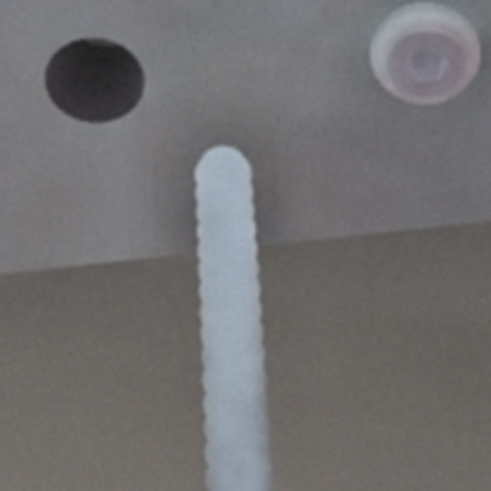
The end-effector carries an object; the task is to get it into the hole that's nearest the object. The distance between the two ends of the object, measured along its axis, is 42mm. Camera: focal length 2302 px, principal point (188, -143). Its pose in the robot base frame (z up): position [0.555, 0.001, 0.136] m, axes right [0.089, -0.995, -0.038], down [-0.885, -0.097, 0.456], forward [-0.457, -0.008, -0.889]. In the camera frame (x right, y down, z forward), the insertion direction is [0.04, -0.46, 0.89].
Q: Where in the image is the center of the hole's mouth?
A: (94, 80)

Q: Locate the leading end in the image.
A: (222, 165)

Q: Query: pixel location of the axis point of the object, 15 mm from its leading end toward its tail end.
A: (231, 324)

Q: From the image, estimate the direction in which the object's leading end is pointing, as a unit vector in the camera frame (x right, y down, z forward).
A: [-0.02, -0.44, 0.90]

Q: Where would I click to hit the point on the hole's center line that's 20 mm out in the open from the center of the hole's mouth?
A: (67, 281)

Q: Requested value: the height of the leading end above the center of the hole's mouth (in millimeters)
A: 8.4

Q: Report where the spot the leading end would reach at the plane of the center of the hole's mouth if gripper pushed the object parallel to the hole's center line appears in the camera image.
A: (226, 87)

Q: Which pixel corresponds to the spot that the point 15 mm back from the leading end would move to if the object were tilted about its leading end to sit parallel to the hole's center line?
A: (215, 329)

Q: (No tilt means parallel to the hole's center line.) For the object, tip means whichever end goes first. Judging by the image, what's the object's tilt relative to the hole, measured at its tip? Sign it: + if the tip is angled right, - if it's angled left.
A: -3.0°

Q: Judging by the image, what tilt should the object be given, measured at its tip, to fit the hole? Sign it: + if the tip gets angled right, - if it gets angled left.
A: 3.0°

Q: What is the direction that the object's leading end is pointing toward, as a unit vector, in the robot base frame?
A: [-0.03, 0.05, -1.00]

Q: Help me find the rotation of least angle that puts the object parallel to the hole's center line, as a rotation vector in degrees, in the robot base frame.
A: [-3, -1, 0]

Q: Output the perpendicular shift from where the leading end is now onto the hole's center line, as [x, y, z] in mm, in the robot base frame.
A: [-0.5, 8.1, 0.0]

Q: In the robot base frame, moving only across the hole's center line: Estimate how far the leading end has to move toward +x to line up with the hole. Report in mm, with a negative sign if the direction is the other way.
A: -0.5

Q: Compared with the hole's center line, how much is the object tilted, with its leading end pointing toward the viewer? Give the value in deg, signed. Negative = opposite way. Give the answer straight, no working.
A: -1.5

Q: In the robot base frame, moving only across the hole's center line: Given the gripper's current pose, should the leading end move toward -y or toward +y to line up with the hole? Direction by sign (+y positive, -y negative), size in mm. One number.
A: 8.1
